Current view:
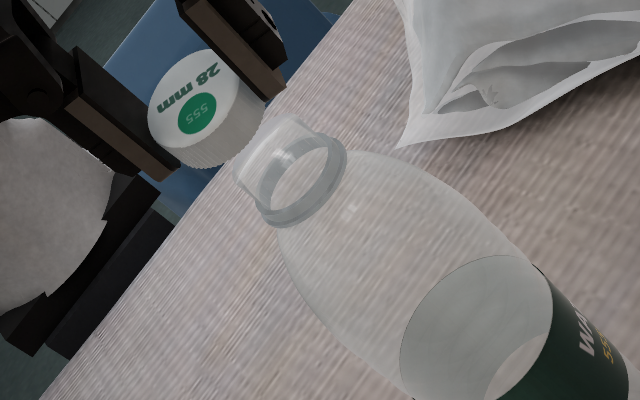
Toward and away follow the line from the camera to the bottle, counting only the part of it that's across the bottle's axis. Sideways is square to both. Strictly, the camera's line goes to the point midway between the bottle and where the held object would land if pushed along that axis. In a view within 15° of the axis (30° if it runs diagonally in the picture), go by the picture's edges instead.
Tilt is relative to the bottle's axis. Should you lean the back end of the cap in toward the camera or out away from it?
away
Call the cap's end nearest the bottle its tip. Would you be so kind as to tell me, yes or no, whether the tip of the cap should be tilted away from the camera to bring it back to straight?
No
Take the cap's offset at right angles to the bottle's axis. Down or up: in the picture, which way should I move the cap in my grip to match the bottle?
up
